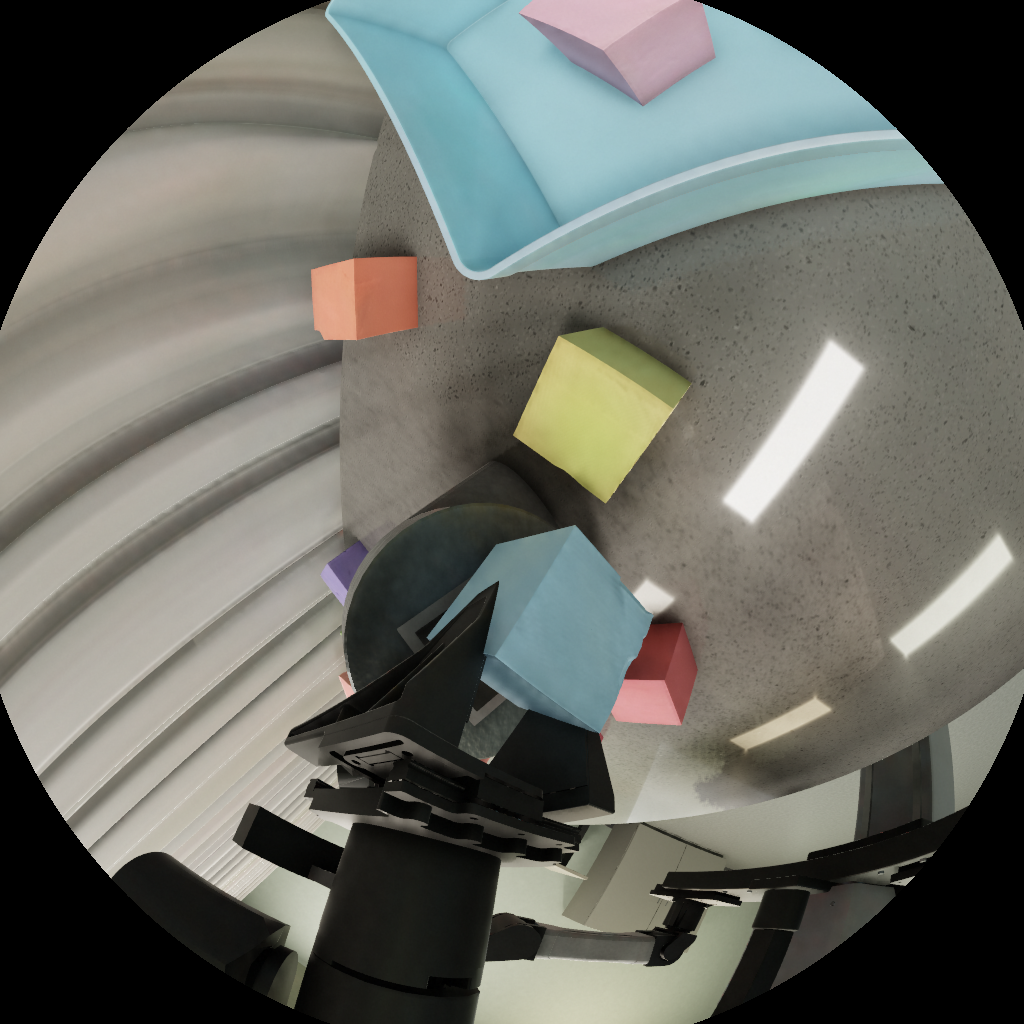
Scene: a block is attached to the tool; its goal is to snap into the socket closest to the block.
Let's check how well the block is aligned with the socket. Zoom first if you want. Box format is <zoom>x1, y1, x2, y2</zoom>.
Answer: <zoom>280, 430, 610, 760</zoom>
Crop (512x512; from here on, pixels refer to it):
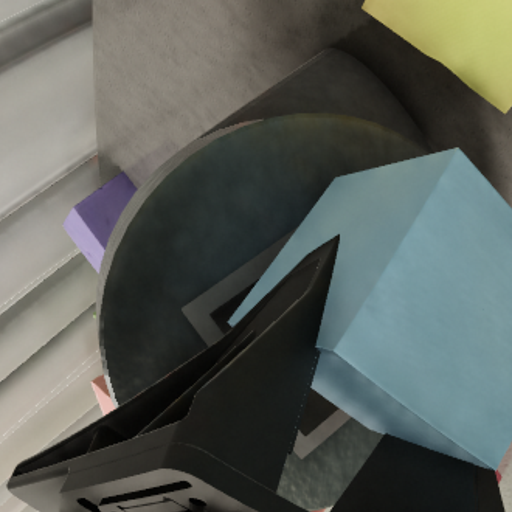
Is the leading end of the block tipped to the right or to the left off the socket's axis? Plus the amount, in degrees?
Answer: Left, 7°
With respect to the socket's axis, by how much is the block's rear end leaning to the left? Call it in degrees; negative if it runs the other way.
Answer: -7
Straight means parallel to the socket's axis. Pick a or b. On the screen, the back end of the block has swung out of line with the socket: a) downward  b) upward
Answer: b
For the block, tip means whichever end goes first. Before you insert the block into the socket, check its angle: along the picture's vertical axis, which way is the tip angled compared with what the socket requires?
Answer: Down
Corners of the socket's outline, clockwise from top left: (209, 314), (342, 216), (418, 341), (304, 436)
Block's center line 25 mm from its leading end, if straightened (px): (389, 326)
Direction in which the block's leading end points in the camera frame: [-0.56, 0.20, 0.80]
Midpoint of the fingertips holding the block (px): (399, 304)
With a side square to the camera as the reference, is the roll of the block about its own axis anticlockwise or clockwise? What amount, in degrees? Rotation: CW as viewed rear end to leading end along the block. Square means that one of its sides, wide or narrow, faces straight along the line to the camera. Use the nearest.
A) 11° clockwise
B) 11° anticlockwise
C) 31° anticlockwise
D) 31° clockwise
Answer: D
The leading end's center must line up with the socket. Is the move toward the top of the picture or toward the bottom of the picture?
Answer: Down
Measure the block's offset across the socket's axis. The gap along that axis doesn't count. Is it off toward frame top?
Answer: Yes
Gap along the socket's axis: 25 mm
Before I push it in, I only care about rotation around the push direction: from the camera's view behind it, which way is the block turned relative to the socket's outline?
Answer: Counterclockwise
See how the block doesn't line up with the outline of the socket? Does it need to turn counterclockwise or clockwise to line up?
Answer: clockwise
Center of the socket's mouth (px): (323, 331)
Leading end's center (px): (350, 306)
